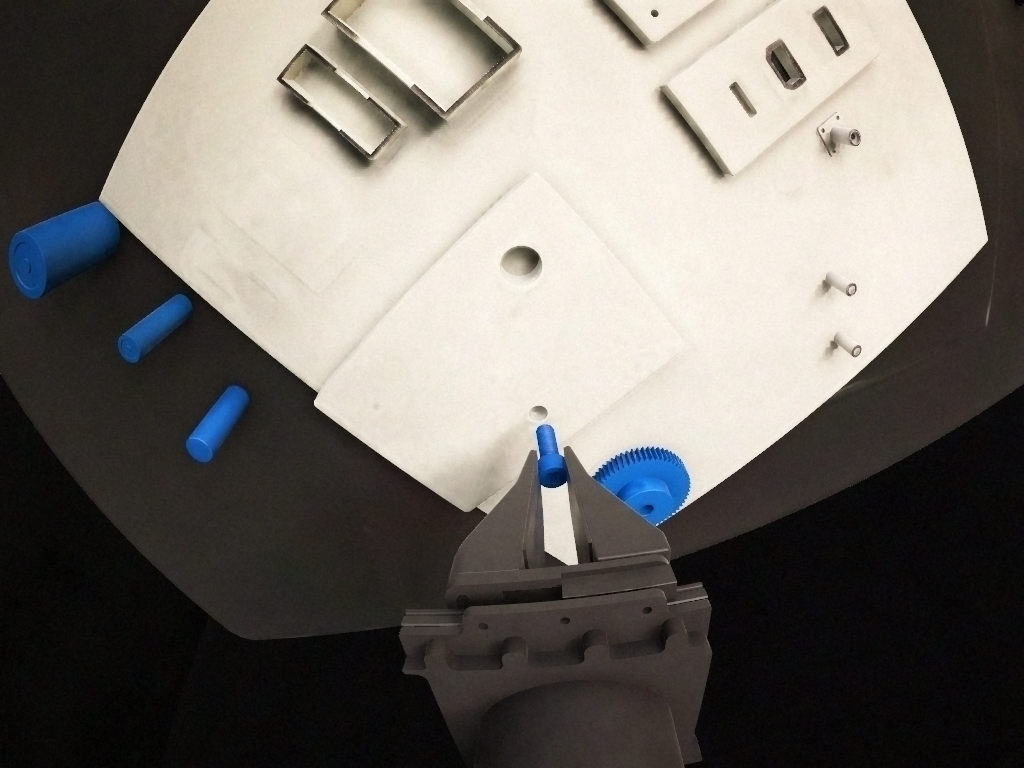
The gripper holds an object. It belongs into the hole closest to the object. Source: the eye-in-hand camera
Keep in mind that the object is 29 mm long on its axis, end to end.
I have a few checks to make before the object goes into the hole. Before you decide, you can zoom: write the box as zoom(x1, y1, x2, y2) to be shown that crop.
zoom(470, 360, 600, 490)
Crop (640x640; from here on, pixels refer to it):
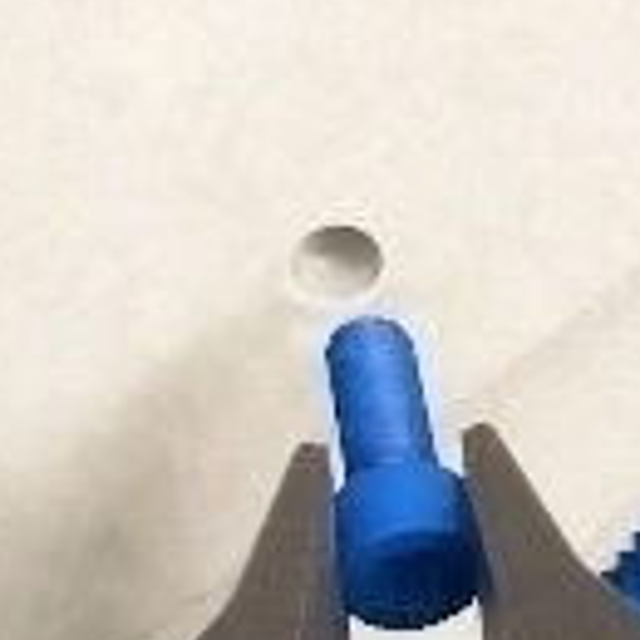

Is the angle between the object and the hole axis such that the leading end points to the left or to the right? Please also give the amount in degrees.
1 deg left

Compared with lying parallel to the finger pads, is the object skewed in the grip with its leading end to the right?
No

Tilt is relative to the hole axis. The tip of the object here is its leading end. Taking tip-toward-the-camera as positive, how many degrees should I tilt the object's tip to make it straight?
-5 degrees

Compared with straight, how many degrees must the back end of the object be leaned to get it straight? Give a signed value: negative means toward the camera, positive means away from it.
-5°

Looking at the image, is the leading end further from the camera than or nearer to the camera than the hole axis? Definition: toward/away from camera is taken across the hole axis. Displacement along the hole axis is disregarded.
Nearer

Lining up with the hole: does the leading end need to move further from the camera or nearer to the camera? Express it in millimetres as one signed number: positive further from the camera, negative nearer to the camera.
+3
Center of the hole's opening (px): (336, 264)
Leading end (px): (369, 349)
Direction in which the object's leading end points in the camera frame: [-0.07, -0.59, 0.81]
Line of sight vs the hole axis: 35 deg
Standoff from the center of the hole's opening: 19 mm
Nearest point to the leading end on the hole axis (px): (354, 380)
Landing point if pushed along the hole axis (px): (350, 234)
